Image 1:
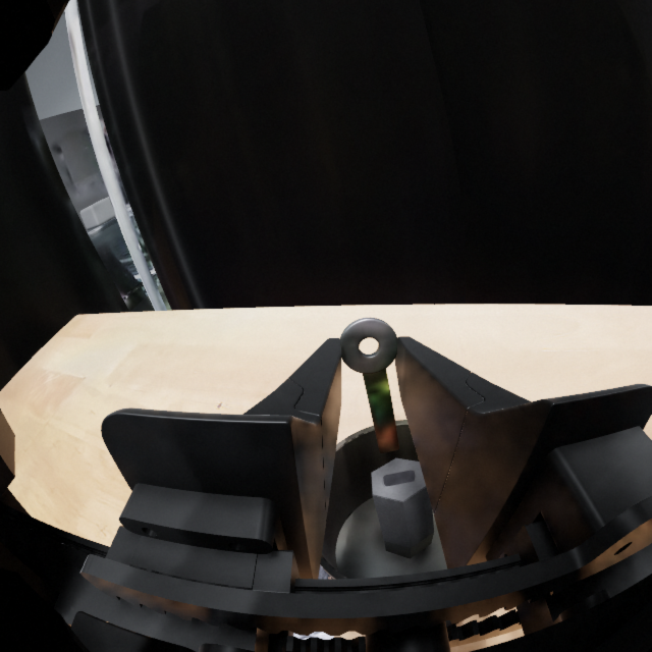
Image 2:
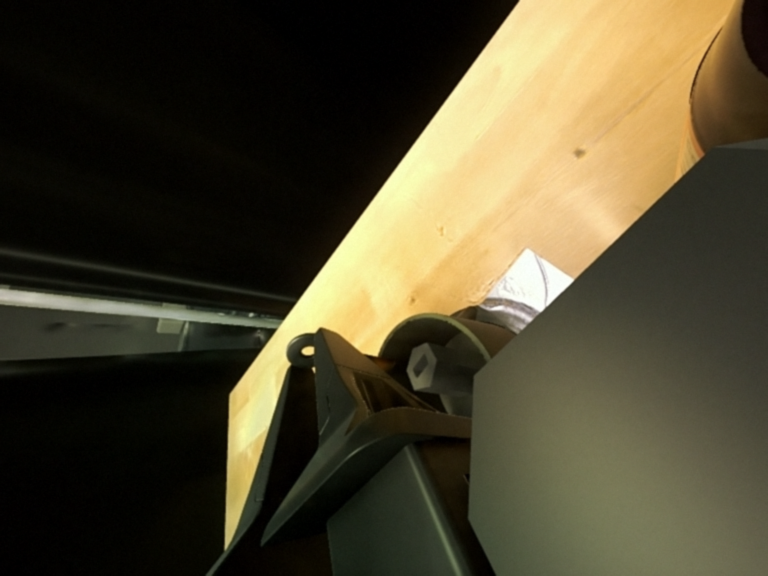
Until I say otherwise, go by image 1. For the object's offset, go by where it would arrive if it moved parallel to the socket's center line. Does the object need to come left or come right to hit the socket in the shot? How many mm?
Right, 2 mm
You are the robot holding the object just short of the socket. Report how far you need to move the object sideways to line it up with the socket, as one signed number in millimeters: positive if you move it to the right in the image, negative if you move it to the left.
+2 mm
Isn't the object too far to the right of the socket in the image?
No
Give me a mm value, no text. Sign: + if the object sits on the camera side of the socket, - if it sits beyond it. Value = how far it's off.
3
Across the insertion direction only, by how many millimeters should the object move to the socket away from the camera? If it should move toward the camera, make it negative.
+3 mm
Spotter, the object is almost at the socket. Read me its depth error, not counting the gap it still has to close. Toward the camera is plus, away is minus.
+3 mm
